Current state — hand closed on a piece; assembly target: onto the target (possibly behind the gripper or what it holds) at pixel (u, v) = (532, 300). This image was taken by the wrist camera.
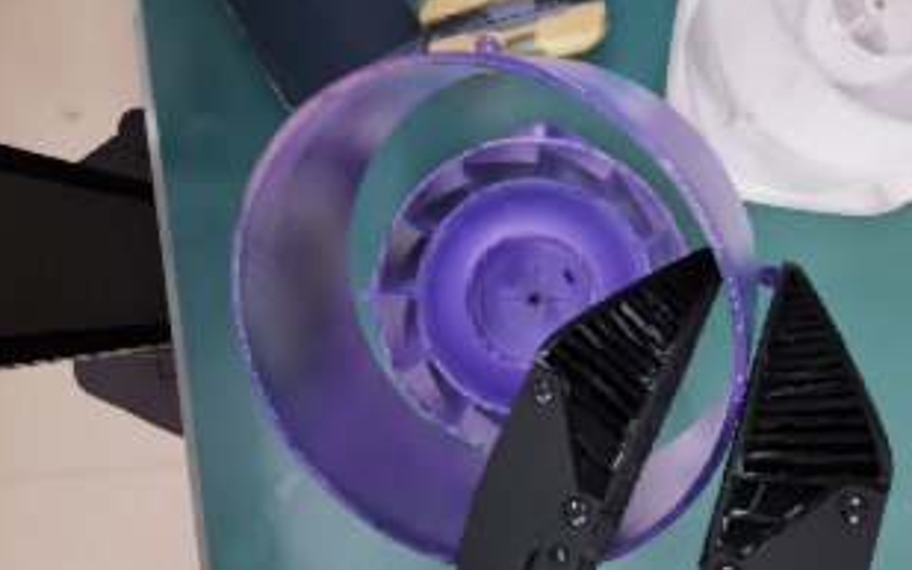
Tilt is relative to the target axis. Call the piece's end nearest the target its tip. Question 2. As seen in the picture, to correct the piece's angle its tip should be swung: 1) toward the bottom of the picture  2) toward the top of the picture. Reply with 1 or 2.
1
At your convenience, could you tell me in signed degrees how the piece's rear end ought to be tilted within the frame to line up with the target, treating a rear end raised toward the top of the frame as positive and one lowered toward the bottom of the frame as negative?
+14.6°
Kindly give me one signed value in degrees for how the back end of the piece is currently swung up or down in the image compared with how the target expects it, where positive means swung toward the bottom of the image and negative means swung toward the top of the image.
+14.6°
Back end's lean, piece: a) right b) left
b
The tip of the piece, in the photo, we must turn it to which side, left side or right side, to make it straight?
left
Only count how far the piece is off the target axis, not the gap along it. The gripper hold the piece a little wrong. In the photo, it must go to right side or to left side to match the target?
Left side
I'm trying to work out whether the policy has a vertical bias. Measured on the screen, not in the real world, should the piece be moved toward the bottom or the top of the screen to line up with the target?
Bottom
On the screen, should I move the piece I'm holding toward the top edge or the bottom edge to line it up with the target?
bottom
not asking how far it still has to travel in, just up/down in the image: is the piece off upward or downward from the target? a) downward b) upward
b
